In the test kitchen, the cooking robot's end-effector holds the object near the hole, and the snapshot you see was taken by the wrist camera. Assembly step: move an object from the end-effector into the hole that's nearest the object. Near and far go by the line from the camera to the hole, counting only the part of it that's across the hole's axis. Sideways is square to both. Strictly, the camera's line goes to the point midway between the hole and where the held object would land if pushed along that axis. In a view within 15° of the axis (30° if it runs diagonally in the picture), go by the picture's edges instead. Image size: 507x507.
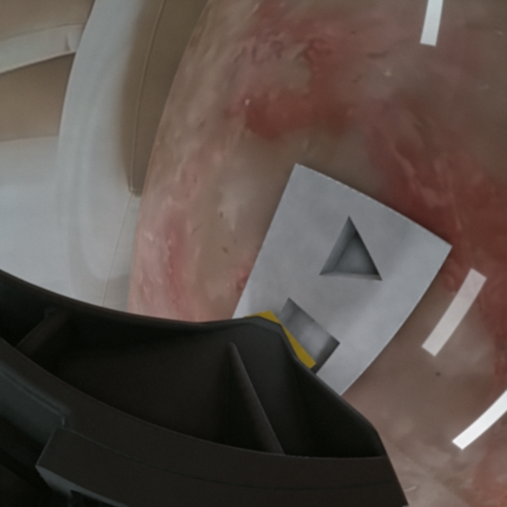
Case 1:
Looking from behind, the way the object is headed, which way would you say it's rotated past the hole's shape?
Clockwise.
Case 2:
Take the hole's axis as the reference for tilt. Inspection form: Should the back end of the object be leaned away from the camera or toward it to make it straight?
The back end should be leaned 10.9° away from the camera.
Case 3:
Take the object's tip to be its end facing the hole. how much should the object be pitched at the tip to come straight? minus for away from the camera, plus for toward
+10.9°
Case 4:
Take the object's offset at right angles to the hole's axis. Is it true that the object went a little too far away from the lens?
Yes
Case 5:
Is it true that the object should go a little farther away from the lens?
No
